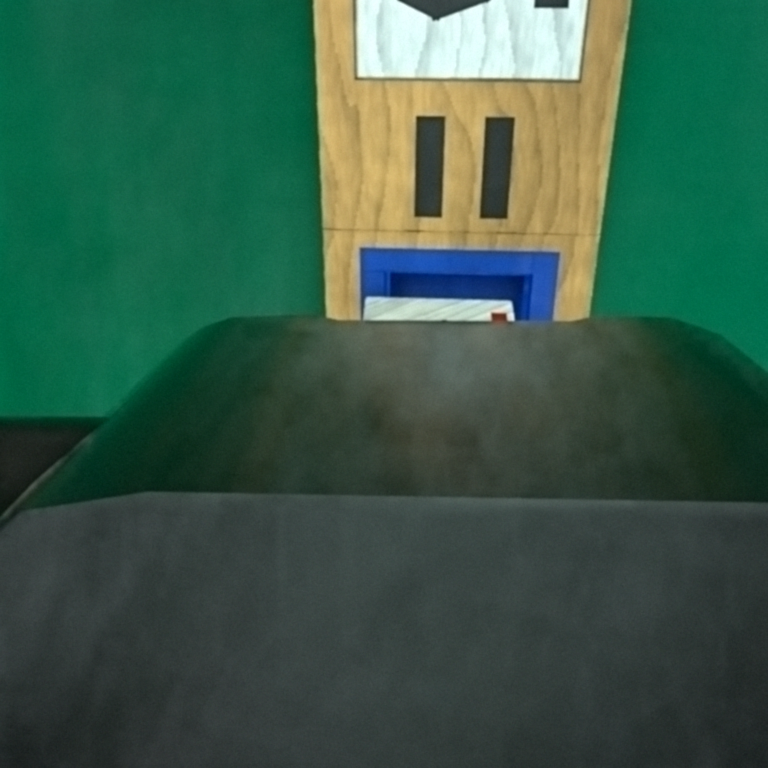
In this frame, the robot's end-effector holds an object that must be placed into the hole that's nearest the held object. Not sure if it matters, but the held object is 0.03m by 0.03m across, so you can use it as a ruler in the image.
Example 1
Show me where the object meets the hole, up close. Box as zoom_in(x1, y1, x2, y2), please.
zoom_in(230, 180, 570, 520)
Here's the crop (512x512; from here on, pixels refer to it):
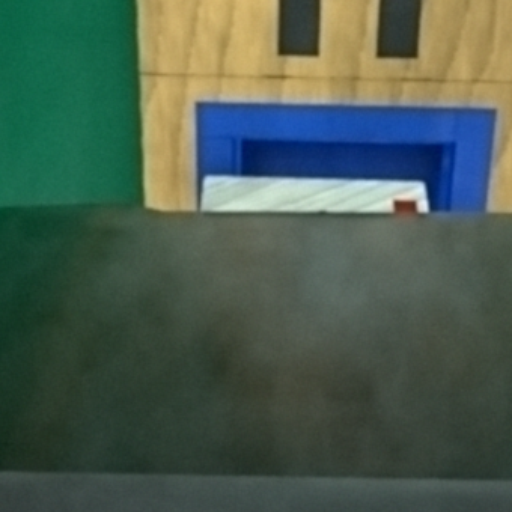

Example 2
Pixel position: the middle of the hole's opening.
[339, 237]

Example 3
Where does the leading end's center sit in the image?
[309, 267]

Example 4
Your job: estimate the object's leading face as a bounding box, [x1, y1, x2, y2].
[204, 174, 424, 352]

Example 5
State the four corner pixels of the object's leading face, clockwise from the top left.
[204, 174], [424, 180], [406, 352], [206, 346]

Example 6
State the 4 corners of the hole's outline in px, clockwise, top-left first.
[234, 139], [453, 143], [436, 328], [235, 322]

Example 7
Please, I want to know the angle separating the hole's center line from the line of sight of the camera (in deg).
28°

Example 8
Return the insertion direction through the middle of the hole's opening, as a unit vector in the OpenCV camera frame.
[0.06, -0.52, 0.85]

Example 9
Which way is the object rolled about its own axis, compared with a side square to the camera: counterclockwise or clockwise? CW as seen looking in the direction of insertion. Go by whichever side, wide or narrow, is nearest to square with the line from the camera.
clockwise

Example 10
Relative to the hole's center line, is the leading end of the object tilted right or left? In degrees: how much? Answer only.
left, 1°

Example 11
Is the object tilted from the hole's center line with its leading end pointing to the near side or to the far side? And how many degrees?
near side, 5°

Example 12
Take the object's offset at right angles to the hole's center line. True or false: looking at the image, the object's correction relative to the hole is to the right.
True

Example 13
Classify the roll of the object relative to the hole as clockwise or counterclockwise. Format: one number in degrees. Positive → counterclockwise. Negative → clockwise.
-1

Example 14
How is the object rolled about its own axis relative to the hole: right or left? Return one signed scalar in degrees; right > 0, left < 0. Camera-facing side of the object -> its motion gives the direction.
+1

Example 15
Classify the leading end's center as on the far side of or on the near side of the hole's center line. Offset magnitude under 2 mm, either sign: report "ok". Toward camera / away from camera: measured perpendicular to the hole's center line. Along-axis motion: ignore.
near side

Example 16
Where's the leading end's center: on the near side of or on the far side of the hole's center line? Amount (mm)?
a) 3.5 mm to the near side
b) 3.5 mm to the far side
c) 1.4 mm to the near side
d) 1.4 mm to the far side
a

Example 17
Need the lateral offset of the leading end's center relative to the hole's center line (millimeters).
5.6 mm
